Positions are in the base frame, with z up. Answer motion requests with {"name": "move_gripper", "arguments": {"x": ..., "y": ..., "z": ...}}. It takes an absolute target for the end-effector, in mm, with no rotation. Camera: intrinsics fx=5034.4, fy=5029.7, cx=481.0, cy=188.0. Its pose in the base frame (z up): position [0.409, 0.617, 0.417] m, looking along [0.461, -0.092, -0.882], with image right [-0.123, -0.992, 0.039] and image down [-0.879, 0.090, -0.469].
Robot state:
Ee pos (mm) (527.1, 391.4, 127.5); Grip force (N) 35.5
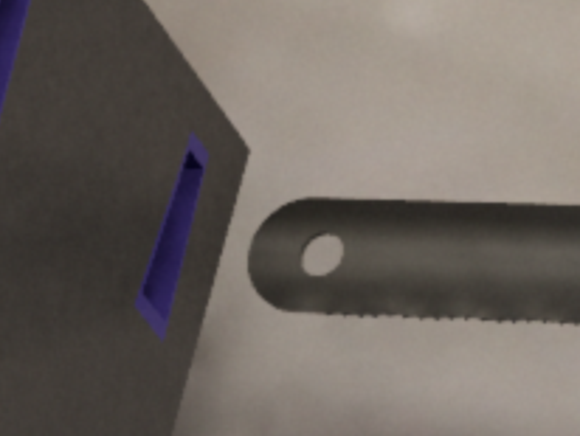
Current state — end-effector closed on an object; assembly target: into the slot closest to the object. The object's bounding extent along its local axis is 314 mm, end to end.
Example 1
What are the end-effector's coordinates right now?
(527.1, 391.4, 127.5)
